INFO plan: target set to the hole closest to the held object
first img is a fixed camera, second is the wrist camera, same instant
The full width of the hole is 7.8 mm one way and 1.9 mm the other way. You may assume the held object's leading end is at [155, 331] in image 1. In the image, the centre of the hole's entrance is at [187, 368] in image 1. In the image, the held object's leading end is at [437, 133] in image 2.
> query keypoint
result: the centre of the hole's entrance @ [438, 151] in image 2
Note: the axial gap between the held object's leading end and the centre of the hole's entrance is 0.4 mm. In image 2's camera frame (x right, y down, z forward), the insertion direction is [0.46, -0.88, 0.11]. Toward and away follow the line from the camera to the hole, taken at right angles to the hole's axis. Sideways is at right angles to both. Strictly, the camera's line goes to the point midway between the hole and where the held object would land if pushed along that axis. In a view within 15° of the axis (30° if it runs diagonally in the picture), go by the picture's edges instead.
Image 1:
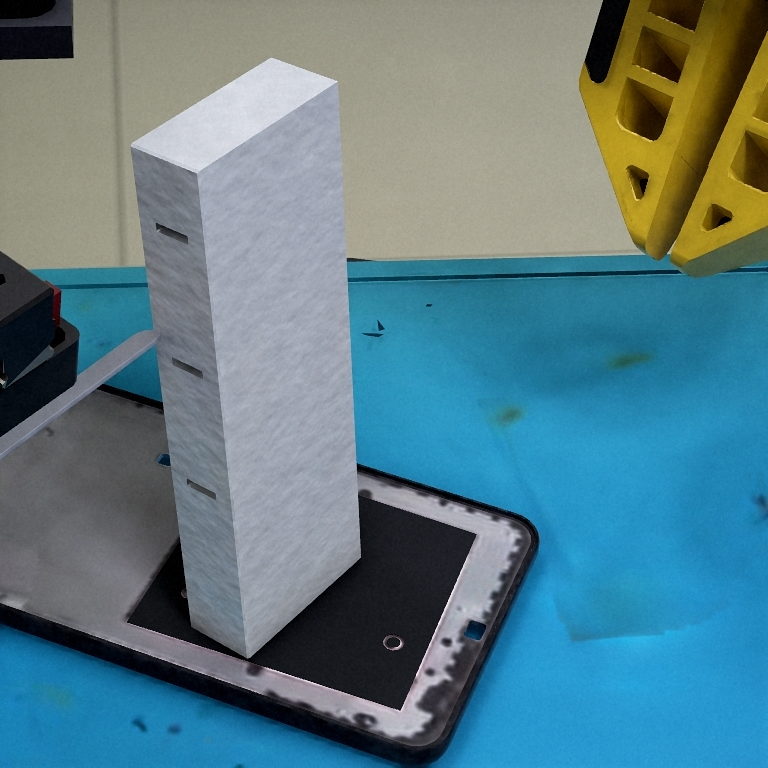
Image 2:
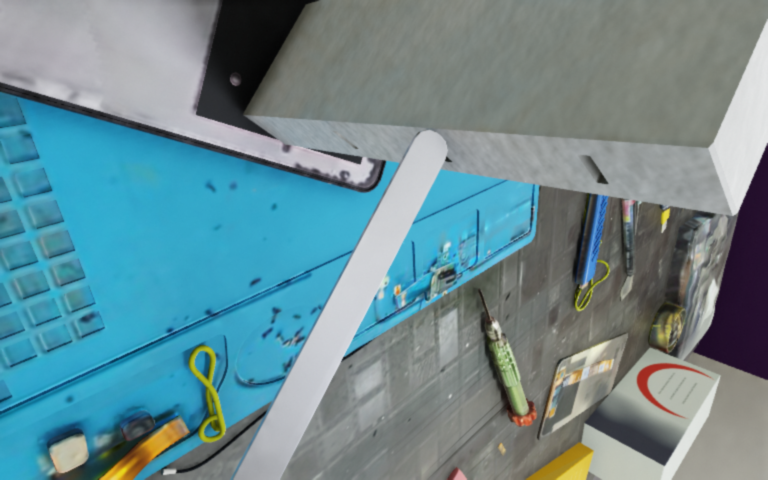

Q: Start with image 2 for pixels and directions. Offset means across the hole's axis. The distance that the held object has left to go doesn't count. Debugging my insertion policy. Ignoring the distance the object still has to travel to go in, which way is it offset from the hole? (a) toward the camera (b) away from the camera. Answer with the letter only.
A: a

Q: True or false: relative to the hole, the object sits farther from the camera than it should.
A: False

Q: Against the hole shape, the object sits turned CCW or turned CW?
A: CCW

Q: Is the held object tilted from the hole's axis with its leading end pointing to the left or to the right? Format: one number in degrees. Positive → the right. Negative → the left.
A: 0

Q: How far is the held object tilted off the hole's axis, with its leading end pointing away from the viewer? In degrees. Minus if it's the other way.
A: -1
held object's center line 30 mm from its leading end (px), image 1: [42, 414]
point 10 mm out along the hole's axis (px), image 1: [151, 394]
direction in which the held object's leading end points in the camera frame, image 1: [0.61, -0.52, 0.61]
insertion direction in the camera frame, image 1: [0.61, -0.50, 0.61]
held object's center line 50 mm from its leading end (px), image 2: [294, 406]
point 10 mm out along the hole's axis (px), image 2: [414, 197]
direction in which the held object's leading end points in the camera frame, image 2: [0.46, -0.88, 0.10]
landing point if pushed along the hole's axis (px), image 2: [438, 131]
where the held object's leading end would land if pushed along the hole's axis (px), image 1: [156, 330]
